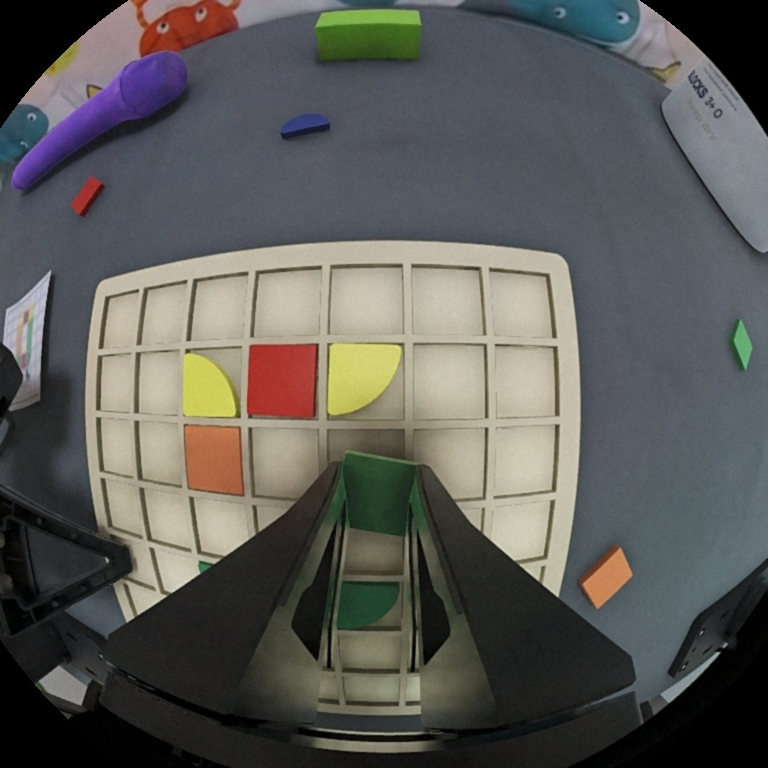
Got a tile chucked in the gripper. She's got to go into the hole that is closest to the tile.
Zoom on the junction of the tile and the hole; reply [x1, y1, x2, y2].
[290, 330, 500, 540]
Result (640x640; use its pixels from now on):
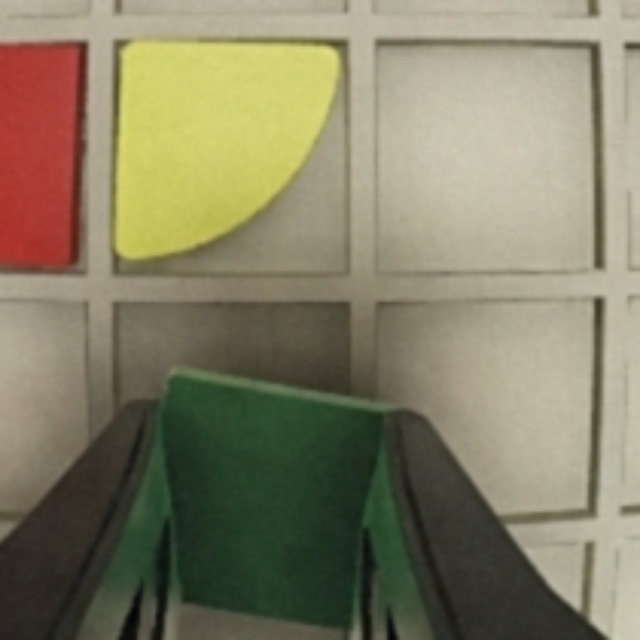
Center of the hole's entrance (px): (231, 419)
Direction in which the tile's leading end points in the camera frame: [0.00, 0.02, 1.00]
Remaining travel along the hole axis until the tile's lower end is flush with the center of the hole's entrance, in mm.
Unclear from nearly end-on: about 0 to 10 mm. A side view would help.
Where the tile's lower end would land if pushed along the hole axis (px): (269, 482)
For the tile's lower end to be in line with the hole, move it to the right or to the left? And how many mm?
4 mm left
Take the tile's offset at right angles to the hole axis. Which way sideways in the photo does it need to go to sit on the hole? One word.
left
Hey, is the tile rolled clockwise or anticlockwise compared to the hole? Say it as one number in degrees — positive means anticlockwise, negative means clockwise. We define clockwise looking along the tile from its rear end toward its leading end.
-11
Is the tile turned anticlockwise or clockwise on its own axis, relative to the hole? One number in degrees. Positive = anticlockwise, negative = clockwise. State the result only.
-11
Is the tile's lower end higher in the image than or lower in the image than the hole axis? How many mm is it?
7 mm lower
